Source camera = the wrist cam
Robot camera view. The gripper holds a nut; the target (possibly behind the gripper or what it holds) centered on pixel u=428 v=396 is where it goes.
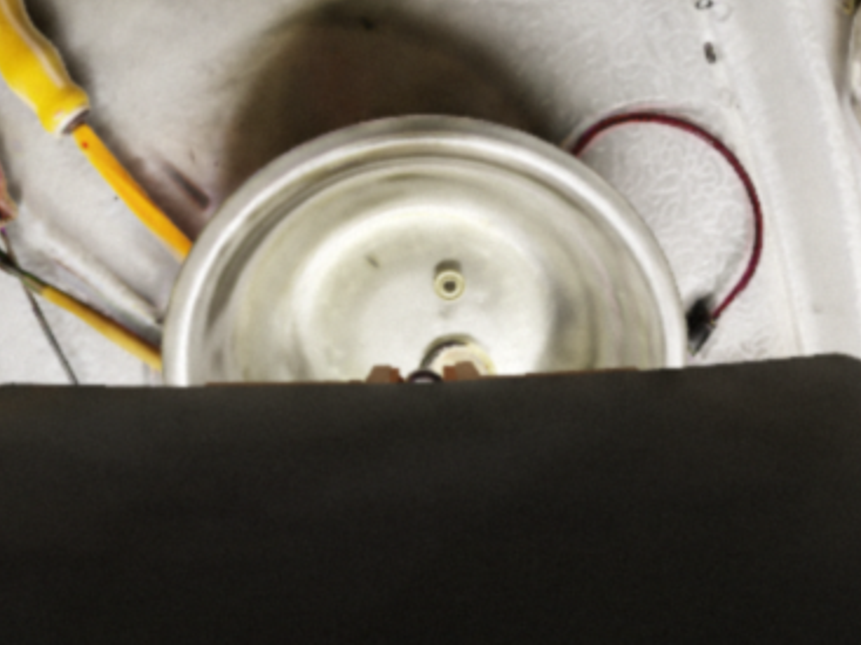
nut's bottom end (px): [423, 387]
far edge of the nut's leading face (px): [425, 407]
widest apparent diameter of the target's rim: 489 px
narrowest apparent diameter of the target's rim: 442 px
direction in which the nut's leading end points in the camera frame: [0.03, -0.09, 1.00]
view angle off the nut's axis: 15.4 degrees
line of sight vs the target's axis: 24.7 degrees
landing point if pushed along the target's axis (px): [422, 372]
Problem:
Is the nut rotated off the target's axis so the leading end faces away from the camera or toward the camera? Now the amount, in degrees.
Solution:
Can't tell exactly from this view: somewhere between 3.0 degrees toward and 30.0 degrees away. A closer look or another angle would help.
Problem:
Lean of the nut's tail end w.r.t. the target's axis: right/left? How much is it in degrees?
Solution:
Hard to tell from this view: probably between 10.0 degrees left and 23.0 degrees right. A closer look or another angle would help.
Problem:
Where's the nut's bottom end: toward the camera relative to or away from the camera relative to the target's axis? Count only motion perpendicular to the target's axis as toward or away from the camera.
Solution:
toward
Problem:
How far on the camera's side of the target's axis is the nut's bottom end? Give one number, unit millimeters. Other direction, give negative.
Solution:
6.9
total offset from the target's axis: 7.0 mm
